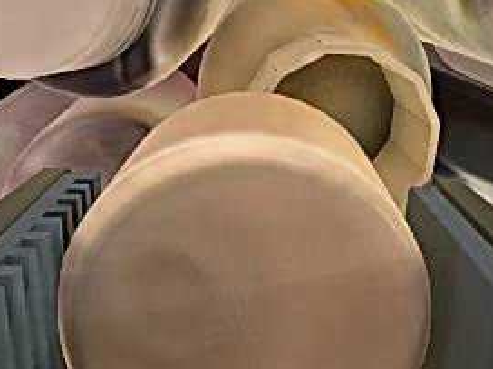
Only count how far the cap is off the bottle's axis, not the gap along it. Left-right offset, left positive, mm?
17.8 mm
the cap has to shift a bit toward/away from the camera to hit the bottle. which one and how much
toward, 2.0 mm
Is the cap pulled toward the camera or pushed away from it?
pushed
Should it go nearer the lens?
Yes
